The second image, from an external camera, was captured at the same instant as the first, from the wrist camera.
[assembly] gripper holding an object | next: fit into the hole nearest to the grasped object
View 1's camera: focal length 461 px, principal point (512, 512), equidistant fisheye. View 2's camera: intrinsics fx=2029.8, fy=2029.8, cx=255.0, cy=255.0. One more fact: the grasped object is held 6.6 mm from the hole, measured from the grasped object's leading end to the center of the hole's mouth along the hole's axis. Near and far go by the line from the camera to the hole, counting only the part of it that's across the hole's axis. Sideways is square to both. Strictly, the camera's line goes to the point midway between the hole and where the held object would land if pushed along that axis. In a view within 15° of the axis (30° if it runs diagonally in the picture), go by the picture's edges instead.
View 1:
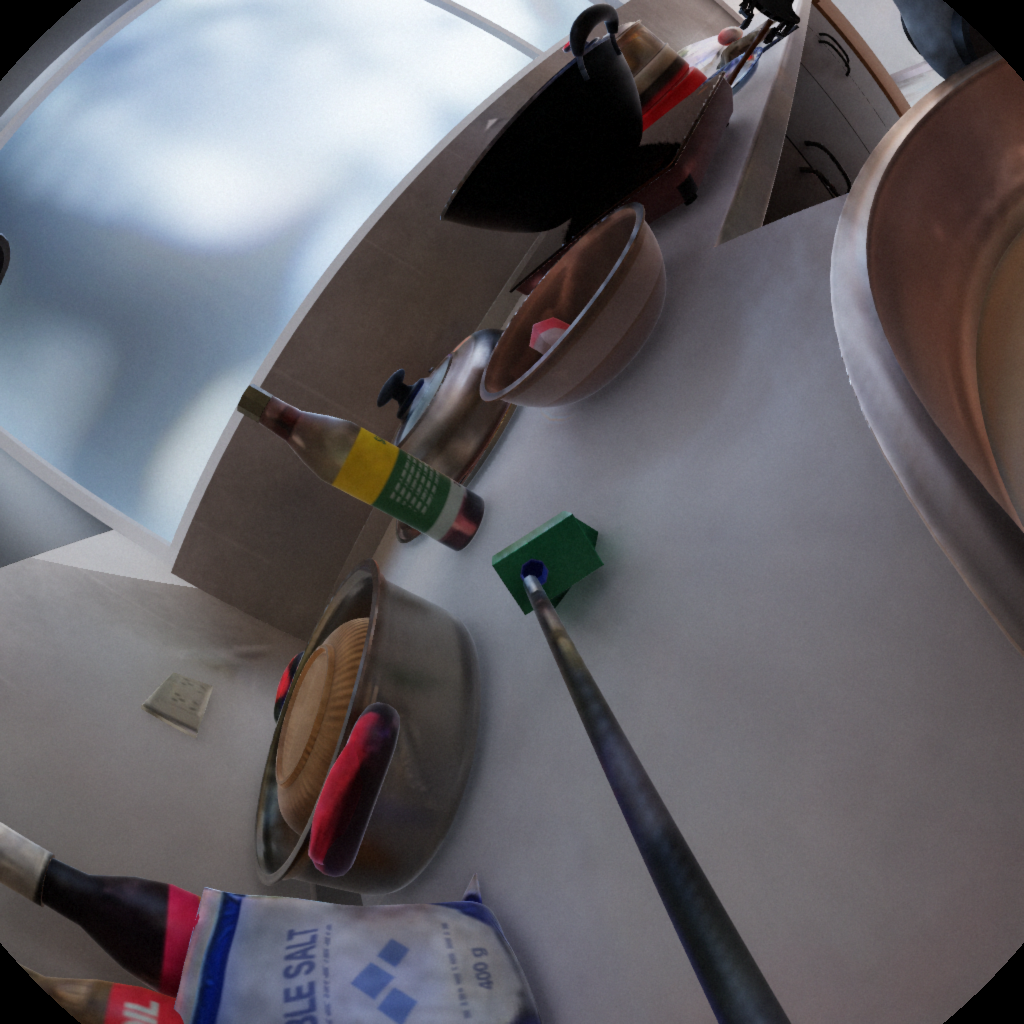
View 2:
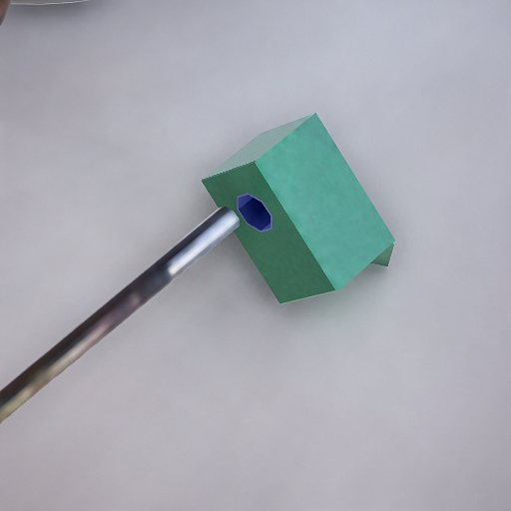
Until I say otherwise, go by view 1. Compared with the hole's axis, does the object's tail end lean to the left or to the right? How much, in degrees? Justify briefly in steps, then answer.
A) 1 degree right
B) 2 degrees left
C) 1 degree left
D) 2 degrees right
Leading end at (531, 583)
50 mm back along its center line: (546, 614)
If it were straight, that would be at (542, 612)
The difference has a component of 4.2 px to the right
At about 2.76 px/mm, that's 4.2 / 2.76 = 1.5 mm
Its tail end leans asin(1.5 / 50) = 2° that way, so its leading end points to the left
Final answer: D
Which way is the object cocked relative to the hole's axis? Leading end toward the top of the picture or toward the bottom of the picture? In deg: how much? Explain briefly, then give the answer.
Leading end at (531, 583)
50 mm back along its center line: (546, 614)
If it were straight, that would be at (542, 612)
The difference has a component of 2.6 px toward the bottom of the picture
At about 2.65 px/mm, that's 2.6 / 2.65 = 1.0 mm
Its tail end leans asin(1.0 / 50) = 1° that way, so its leading end points toward the top of the picture
Final answer: up, 1 degree
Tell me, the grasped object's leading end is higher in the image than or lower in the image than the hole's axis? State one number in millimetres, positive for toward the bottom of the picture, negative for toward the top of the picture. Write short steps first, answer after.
Leading end at (531, 583), hole at (534, 573)
Gap along the axis ≈ 6.6 mm
Pushed straight in, it lands at (529, 580)
Its miss has a component of 6.6 px toward the bottom of the picture
Scale that way ≈ 2.04 px/mm
Offset = 6.6 / 2.04 = 3.2 mm
Final answer: 3.2
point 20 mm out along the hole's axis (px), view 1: (538, 582)
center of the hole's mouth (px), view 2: (254, 212)
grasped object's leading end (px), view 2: (230, 215)
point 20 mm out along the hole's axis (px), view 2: (209, 249)
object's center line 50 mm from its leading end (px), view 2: (112, 313)
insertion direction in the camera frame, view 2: [0.65, -0.54, 0.53]
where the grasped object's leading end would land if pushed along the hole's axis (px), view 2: (245, 203)
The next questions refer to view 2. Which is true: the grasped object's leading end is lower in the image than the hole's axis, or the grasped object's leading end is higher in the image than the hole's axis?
higher
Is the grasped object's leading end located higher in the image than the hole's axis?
yes
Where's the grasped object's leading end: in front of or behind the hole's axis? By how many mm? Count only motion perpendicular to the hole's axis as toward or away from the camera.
behind, 0.8 mm
